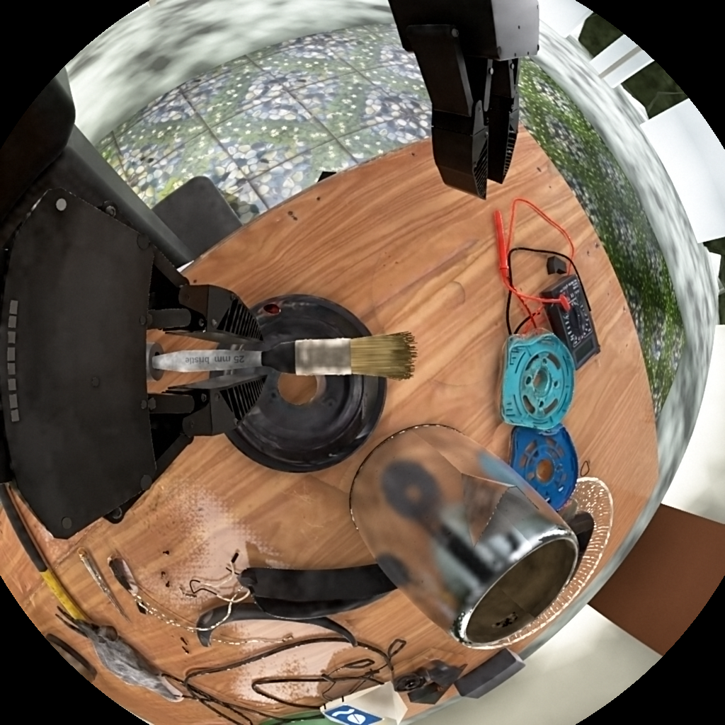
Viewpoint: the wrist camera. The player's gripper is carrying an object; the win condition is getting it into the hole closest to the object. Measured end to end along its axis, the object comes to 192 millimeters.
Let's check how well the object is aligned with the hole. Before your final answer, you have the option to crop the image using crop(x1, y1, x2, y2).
crop(120, 300, 220, 400)
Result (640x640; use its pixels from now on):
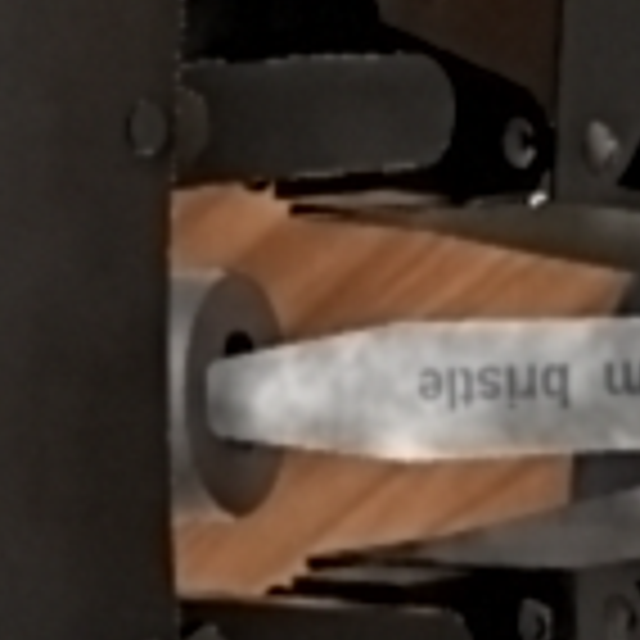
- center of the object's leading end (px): (223, 397)
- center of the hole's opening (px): (239, 394)
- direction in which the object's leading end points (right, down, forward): [-1.00, 0.02, 0.03]
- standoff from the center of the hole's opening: 1.4 mm
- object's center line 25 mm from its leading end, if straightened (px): (399, 393)
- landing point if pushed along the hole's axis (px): (213, 398)
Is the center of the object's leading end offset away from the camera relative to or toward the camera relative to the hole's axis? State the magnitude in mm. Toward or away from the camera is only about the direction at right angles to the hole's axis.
7.0 mm toward
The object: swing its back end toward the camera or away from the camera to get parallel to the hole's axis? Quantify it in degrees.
13.6° away
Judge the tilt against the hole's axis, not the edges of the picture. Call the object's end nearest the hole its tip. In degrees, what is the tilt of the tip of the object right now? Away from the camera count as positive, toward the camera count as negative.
+13.6°
